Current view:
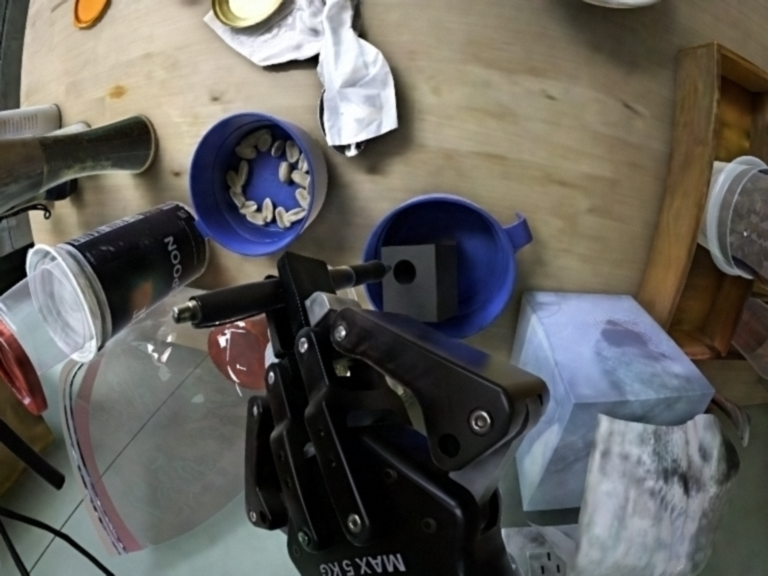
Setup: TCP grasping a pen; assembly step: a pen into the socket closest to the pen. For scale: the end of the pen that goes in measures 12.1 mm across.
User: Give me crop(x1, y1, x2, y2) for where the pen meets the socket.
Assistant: crop(330, 210, 440, 320)
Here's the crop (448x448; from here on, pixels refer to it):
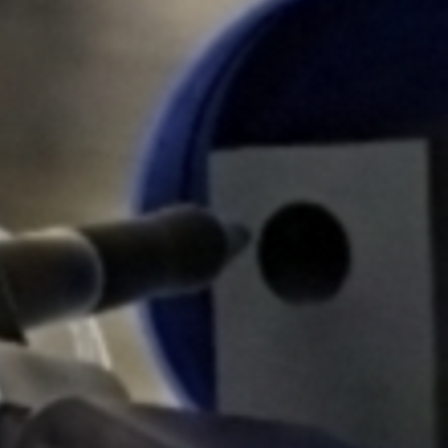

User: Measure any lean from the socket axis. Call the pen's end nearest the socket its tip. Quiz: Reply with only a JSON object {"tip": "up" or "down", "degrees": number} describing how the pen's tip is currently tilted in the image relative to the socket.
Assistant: {"tip": "up", "degrees": 4}

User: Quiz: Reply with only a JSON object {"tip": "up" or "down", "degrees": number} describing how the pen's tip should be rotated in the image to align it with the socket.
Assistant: {"tip": "down", "degrees": 4}

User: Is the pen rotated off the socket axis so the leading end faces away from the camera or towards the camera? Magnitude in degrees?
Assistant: 3 deg away

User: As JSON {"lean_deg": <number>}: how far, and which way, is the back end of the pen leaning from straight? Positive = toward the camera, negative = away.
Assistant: {"lean_deg": 3}

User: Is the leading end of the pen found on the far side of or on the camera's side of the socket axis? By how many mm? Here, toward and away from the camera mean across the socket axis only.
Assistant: 0.6 mm to the camera's side
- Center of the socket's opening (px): (303, 254)
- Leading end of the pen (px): (244, 236)
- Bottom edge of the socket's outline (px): (308, 307)
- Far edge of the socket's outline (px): (257, 258)
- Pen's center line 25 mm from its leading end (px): (155, 254)
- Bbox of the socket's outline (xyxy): [257, 201, 350, 307]
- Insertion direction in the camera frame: [0.54, -0.09, 0.84]
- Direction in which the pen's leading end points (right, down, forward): [0.49, -0.15, 0.86]
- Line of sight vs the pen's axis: 29 deg
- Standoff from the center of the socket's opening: 18.2 mm
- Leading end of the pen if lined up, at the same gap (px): (243, 261)
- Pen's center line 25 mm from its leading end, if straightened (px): (146, 244)
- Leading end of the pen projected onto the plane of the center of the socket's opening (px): (304, 231)
